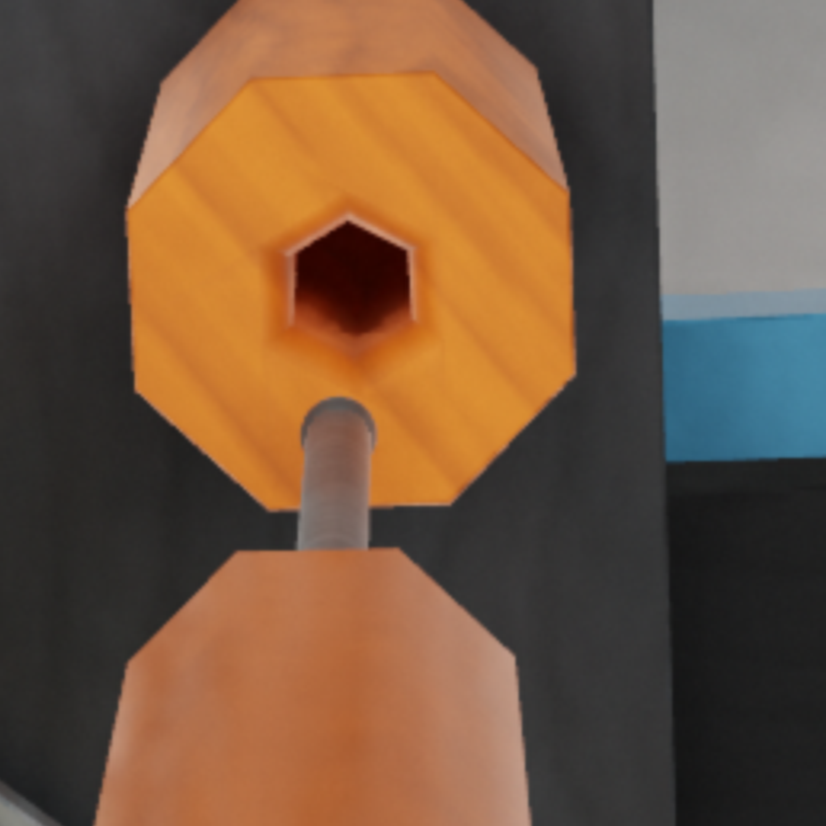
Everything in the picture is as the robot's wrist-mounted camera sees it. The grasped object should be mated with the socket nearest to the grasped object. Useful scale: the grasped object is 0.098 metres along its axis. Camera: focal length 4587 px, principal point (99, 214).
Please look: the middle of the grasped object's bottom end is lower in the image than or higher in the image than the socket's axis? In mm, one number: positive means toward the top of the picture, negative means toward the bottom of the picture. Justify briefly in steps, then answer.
Leading end at (339, 426), socket at (350, 292)
Gap along the axis ≈ 14.6 mm
Pushed straight in, it lands at (339, 361)
Its miss has a component of 69.2 px toward the bottom of the picture
Scale that way ≈ 19.68 px/mm
Offset = 69.2 / 19.68 = 3.5 mm
So: -3.5
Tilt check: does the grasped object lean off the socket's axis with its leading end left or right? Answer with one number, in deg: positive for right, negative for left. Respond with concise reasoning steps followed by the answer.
Leading end at (339, 426)
50 mm back along its center line: (322, 745)
If it were straight, that would be at (334, 731)
The difference has a component of 12.6 px left
At about 27.77 px/mm, that's 12.6 / 27.77 = 0.5 mm
Its back end leans asin(0.5 / 50) = 1° that way, so its leading end points right
So: 1
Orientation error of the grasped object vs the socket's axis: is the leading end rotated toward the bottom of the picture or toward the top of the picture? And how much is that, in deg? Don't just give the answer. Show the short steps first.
Leading end at (339, 426)
50 mm back along its center line: (322, 745)
If it were straight, that would be at (334, 731)
The difference has a component of 14.3 px toward the bottom of the picture
At about 26.75 px/mm, that's 14.3 / 26.75 = 0.5 mm
Its back end leans asin(0.5 / 50) = 1° that way, so its leading end points toward the top of the picture
So: 1° up
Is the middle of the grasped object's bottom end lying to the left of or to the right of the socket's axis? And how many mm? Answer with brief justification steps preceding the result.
Leading end at (339, 426), socket at (350, 292)
Gap along the axis ≈ 14.6 mm
Pushed straight in, it lands at (339, 361)
Its miss has a component of 10.3 px left
Scale that way ≈ 20.1 px/mm
Offset = 10.3 / 20.1 = 0.5 mm
So: 0.5 mm left
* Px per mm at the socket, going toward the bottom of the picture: 19.7
